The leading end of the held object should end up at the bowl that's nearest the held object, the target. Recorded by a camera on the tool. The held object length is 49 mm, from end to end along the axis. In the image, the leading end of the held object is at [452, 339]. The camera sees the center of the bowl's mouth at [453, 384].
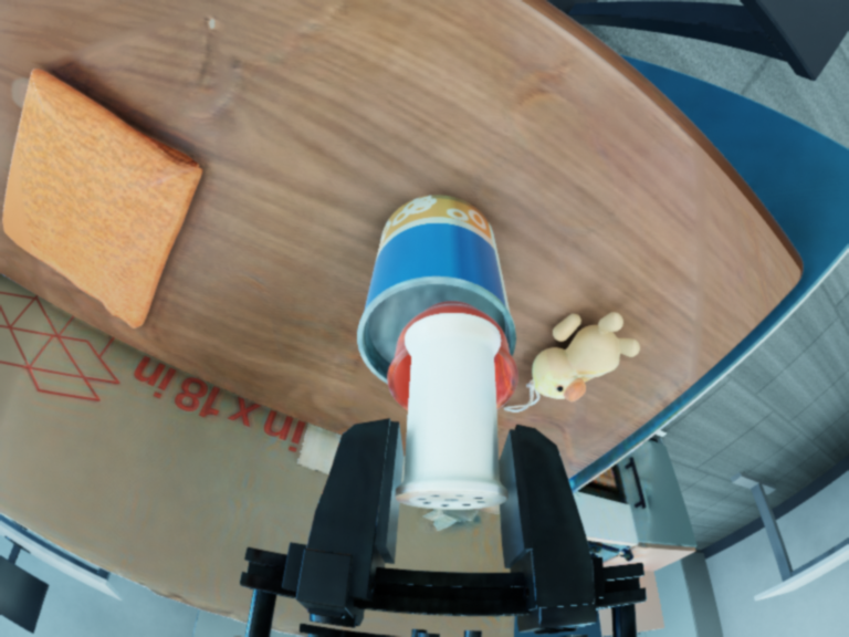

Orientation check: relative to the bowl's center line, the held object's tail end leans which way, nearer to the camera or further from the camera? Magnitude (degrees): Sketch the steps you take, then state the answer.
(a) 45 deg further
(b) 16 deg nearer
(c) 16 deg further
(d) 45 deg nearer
Leading end at [452, 339]
30 mm back along its center line: [452, 433]
If it were straight, that would be at [454, 418]
The difference has a component of 18.0 px further from the camera
At about 2.19 px/mm, that's 18.0 / 2.19 = 8.2 mm
Its tail end leans asin(8.2 / 30) = 16° that way, so its leading end points nearer to the camera
Answer: c
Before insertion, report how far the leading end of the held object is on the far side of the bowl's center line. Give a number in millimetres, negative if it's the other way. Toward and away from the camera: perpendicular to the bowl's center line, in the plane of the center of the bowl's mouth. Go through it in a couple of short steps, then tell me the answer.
Leading end at [452, 339], bowl at [453, 384]
Gap along the axis ≈ 4.9 mm
Pushed straight in, it lands at [452, 329]
Its miss has a component of 55.2 px nearer to the camera
Scale that way ≈ 2.1 px/mm
Offset = 55.2 / 2.1 = 26.3 mm
Answer: -26.3
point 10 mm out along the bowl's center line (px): [453, 406]
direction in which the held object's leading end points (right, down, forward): [0.04, -0.82, 0.56]
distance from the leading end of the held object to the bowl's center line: 26.2 mm
